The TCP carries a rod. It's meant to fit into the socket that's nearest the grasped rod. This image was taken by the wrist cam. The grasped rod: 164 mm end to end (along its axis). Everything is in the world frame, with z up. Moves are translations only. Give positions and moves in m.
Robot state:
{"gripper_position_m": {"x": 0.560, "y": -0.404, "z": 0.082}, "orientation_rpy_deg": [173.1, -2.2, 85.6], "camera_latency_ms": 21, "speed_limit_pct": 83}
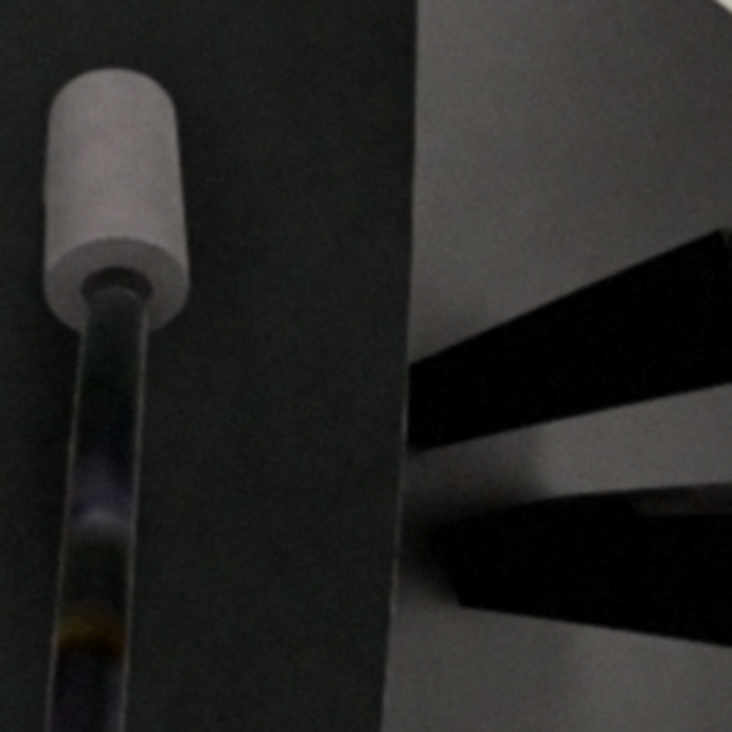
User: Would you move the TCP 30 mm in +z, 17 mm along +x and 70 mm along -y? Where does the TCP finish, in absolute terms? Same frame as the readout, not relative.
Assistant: {"x": 0.577, "y": -0.474, "z": 0.112}
